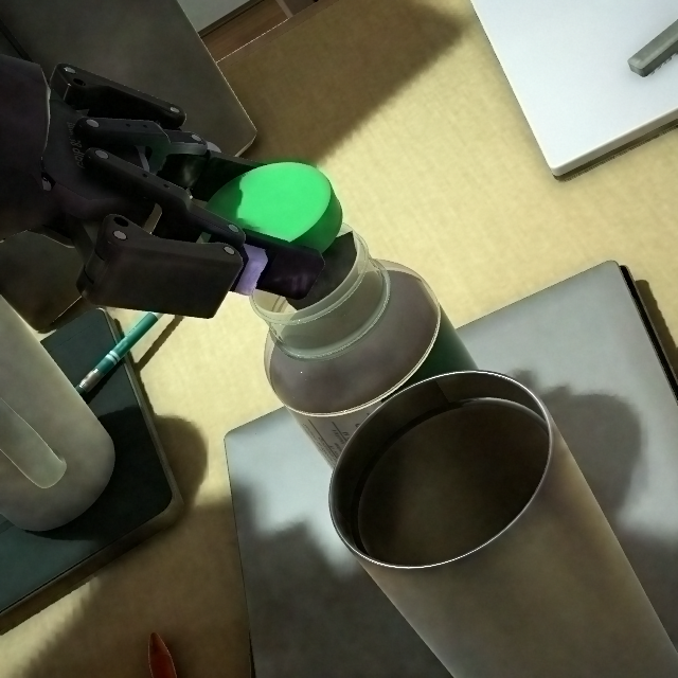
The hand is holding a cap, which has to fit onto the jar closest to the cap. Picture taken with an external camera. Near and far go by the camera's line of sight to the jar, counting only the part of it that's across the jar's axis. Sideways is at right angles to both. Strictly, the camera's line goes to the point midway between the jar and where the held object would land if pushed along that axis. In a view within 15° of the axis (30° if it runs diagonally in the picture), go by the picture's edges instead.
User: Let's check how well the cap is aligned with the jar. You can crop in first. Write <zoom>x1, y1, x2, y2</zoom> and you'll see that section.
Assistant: <zoom>220, 150, 450, 380</zoom>
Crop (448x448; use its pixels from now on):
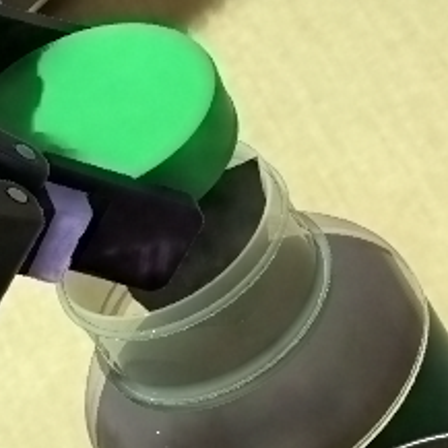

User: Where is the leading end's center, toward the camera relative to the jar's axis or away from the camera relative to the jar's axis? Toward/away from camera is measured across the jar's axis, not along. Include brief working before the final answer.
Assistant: Leading end at [105, 157], jar at [161, 225]
Gap along the axis ≈ 6.7 mm
Pushed straight on, it lands at [119, 177]
Its miss has a component of 62.6 px away from the camera
Scale that way ≈ 2.85 px/mm
Offset = 62.6 / 2.85 = 22.0 mm
Final answer: away

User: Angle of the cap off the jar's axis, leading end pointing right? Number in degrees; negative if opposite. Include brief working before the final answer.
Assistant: Leading end at [105, 157]
10 mm back along its center line: [91, 122]
If it were straight, that would be at [84, 125]
The difference has a component of 7.5 px right
At about 4.7 px/mm, that's 7.5 / 4.7 = 1.6 mm
Its top leans asin(1.6 / 10) = 9° that way, so its leading end points left
Final answer: -9

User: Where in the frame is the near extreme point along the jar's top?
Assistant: [204, 290]

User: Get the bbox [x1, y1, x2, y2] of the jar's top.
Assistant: [53, 134, 272, 320]

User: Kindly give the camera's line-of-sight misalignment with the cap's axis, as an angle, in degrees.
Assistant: 53°

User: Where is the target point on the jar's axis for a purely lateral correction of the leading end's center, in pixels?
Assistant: [146, 204]
